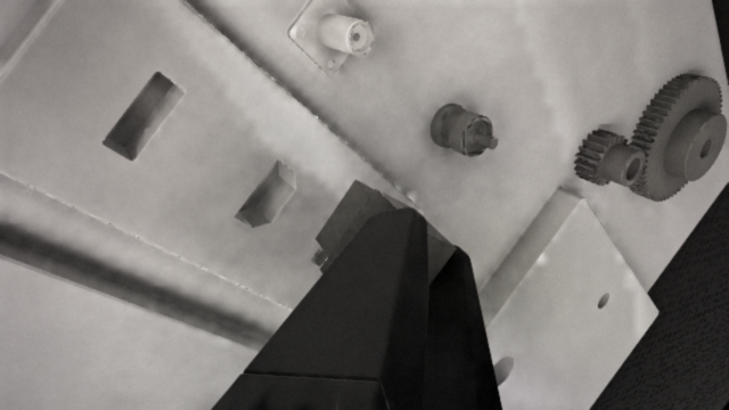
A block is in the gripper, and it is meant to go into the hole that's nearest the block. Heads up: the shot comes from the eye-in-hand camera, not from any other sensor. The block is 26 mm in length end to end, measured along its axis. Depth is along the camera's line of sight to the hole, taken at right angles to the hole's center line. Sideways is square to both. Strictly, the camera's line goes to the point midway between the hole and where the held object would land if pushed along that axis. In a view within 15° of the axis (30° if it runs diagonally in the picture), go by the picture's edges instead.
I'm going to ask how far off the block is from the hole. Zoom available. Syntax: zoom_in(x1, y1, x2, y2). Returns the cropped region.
zoom_in(180, 50, 430, 300)
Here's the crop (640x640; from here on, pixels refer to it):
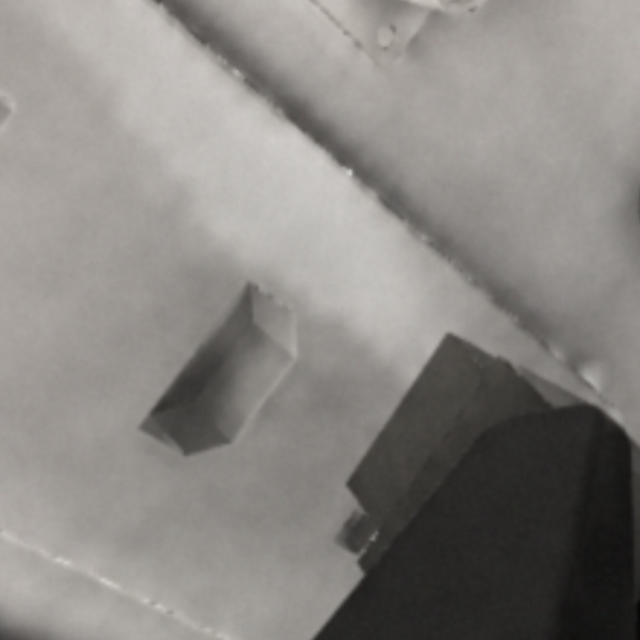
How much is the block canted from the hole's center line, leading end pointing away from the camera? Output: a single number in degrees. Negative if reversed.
2
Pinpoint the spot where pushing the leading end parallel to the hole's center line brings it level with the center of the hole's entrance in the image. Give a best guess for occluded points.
[293, 318]
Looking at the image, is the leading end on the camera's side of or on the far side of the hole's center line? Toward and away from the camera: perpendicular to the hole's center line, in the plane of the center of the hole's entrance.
Far side
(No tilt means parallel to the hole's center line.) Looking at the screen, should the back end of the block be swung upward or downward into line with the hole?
upward
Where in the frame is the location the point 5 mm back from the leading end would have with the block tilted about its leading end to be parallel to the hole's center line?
[459, 447]
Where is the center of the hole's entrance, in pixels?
[229, 378]
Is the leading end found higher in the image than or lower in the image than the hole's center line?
Higher
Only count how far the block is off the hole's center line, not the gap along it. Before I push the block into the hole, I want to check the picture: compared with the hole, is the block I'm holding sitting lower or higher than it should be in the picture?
higher
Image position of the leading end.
[429, 424]
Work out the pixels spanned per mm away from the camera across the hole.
8.2
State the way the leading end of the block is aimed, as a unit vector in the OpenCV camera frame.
[-0.43, -0.47, 0.77]
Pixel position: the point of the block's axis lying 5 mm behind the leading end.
[453, 452]
